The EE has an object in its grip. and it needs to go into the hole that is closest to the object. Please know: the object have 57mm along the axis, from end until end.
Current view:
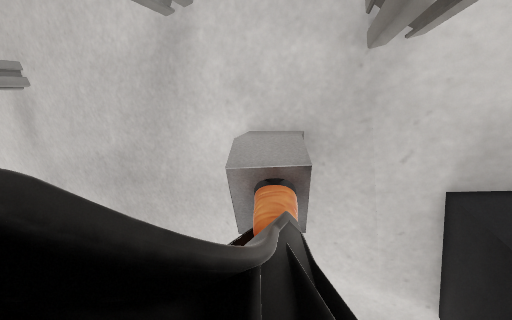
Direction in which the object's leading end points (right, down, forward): [0.08, -0.49, 0.87]
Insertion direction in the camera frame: [0.04, -0.55, 0.84]
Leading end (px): [275, 200]
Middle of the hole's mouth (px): [274, 194]
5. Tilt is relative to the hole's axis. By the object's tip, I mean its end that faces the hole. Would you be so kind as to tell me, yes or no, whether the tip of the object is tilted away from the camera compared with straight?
Yes
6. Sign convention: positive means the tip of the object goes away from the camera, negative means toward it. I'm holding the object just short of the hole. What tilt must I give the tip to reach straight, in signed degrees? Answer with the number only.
-4
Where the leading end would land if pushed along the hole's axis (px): [274, 194]
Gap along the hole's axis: 5.8 mm
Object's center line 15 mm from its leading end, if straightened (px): [275, 216]
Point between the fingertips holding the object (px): [272, 224]
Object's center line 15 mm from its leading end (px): [275, 215]
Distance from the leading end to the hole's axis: 0.3 mm
